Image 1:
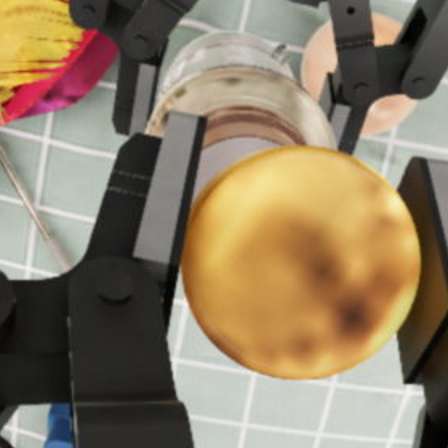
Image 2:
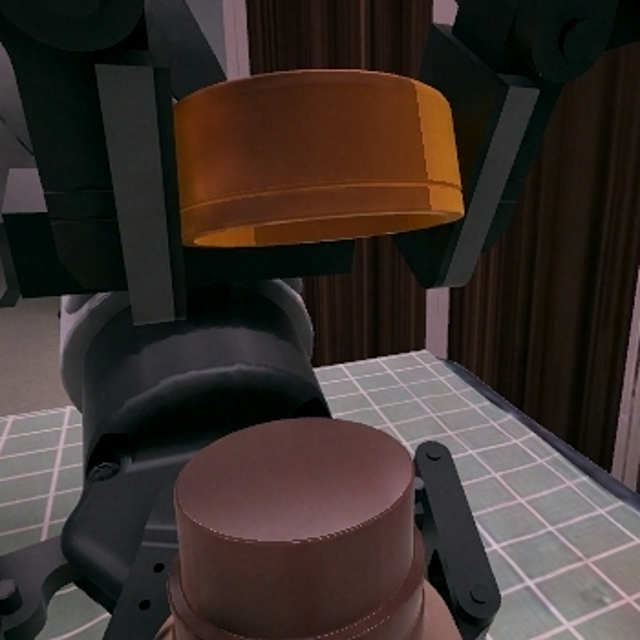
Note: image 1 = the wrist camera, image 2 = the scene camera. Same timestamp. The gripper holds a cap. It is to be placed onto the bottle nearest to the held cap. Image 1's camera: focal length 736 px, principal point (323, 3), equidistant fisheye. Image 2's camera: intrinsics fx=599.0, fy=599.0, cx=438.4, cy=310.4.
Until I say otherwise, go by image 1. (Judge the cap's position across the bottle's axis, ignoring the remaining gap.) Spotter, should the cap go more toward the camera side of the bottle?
No
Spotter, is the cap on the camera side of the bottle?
Yes
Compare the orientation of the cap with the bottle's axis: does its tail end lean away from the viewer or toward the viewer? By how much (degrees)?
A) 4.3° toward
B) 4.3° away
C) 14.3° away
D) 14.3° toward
D
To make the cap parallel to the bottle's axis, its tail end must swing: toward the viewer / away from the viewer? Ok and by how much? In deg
away, 14.3°
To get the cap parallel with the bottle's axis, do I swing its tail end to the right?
no
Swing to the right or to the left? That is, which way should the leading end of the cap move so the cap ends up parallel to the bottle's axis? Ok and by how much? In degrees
right, 4.6°
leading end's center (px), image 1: (291, 254)
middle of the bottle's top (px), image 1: (246, 209)
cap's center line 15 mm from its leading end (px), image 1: (303, 265)
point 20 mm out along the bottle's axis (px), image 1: (250, 240)
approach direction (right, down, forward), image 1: [-0.14, -0.04, 0.99]
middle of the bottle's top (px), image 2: (299, 467)
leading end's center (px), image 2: (325, 231)
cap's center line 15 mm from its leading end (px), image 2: (313, 125)
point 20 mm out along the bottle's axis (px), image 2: (293, 340)
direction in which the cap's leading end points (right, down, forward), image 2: [0.11, 0.99, 0.07]
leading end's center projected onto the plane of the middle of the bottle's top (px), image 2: (331, 447)
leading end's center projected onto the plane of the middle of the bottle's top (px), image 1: (276, 199)
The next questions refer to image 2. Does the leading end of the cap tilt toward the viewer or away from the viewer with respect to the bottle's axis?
toward
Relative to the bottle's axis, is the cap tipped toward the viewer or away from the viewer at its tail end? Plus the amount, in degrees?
away, 14.2°
